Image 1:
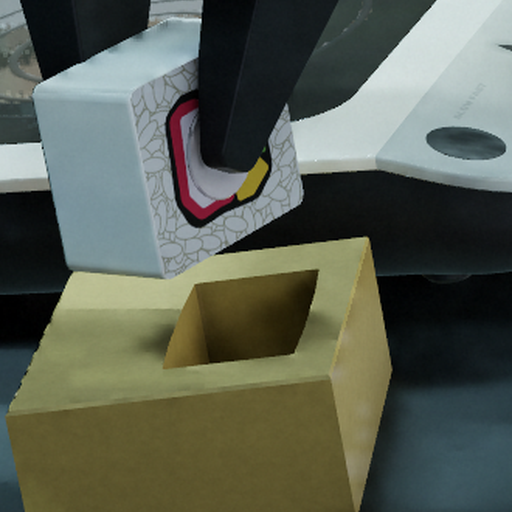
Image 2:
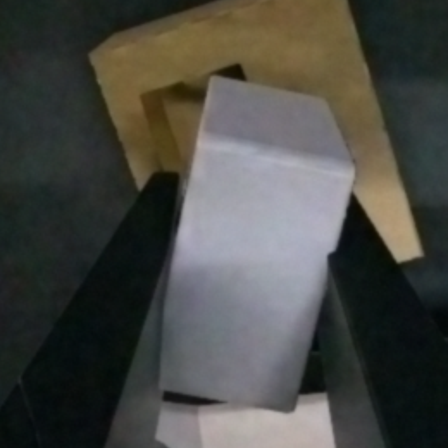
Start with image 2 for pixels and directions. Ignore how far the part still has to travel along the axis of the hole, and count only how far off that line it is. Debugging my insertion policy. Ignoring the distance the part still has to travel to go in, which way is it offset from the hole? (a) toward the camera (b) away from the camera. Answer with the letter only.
a
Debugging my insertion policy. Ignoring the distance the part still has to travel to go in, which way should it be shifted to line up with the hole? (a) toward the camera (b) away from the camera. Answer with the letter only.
b
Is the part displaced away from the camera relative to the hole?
No
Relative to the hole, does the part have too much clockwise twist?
Yes.
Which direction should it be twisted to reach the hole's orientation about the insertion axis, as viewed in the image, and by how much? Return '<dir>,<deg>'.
counterclockwise,30
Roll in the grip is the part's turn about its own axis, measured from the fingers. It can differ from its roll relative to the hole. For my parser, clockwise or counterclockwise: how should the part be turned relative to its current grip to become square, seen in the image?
counterclockwise
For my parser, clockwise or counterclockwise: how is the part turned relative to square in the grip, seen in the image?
clockwise
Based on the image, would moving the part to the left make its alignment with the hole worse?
No
